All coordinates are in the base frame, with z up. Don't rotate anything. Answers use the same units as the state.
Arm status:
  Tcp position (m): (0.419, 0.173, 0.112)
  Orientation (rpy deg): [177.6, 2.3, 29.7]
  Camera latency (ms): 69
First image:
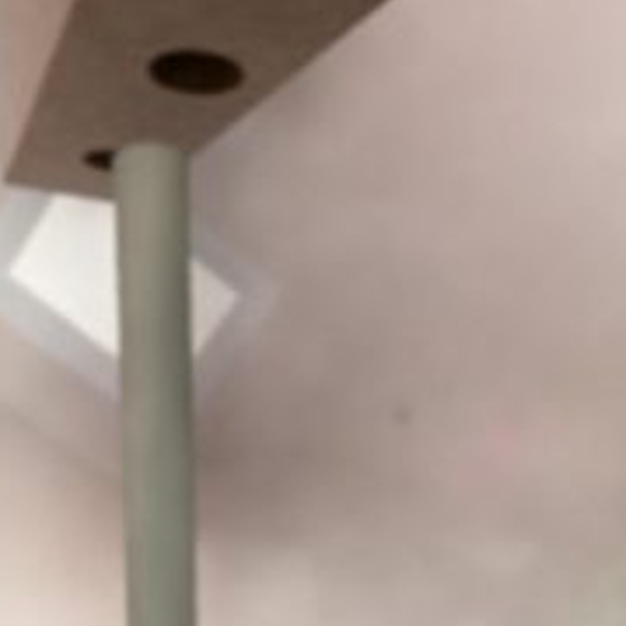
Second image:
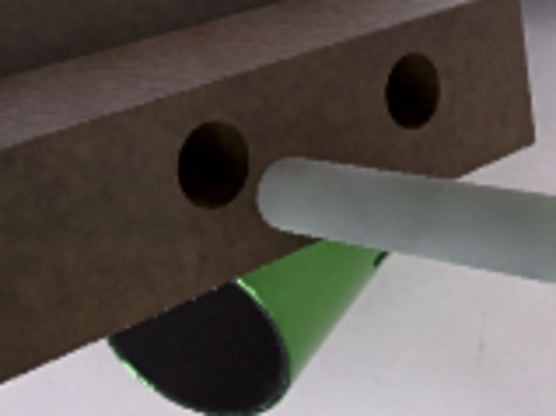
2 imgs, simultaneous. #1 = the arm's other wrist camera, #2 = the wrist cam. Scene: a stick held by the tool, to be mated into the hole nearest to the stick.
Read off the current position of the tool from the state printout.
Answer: (0.419, 0.173, 0.112)
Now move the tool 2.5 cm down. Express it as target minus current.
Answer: (0.000, 0.000, -0.025)
